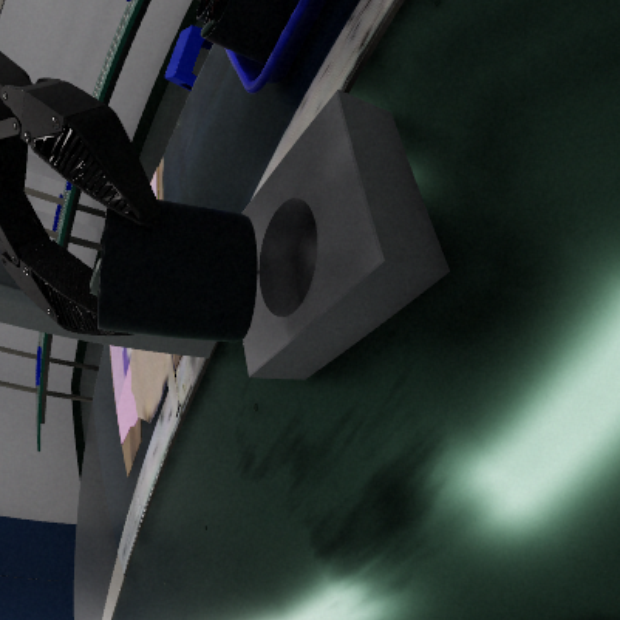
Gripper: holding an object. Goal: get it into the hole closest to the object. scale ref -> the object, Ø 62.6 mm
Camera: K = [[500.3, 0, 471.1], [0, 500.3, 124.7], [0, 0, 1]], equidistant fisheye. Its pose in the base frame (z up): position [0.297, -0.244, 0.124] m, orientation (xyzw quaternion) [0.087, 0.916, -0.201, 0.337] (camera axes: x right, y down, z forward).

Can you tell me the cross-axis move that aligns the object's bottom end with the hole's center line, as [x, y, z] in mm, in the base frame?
[3.5, -15.5, 0.0]
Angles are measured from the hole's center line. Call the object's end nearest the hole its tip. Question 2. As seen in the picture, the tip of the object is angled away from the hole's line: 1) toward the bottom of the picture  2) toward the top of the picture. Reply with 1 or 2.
2
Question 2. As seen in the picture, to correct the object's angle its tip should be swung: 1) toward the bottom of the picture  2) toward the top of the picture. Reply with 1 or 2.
1
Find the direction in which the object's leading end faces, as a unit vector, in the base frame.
[-0.15, -0.06, -0.99]
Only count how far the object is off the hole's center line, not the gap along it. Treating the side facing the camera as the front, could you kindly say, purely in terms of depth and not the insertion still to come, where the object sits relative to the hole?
In front of it
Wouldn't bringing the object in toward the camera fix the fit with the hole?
No
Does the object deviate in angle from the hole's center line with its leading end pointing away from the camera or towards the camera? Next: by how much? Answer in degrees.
Towards, 8°
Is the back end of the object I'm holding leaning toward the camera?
No.
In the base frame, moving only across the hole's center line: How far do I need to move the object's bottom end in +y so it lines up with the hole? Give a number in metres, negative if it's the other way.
-0.0155
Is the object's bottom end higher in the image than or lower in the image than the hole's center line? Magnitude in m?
Lower, 0.0148 m
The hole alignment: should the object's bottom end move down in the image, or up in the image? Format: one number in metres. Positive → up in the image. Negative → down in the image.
0.0148
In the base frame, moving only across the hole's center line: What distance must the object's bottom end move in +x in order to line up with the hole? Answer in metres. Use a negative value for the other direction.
0.0035
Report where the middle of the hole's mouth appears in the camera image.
(285, 256)
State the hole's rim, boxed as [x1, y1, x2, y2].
[259, 197, 317, 317]
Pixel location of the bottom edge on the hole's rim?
(277, 316)
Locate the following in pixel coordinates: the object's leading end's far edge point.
(226, 273)
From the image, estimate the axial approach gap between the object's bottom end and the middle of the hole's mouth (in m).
0.0260 m
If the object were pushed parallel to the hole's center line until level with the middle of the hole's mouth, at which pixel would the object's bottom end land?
(286, 285)
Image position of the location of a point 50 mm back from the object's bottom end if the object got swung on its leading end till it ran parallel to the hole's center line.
(143, 258)
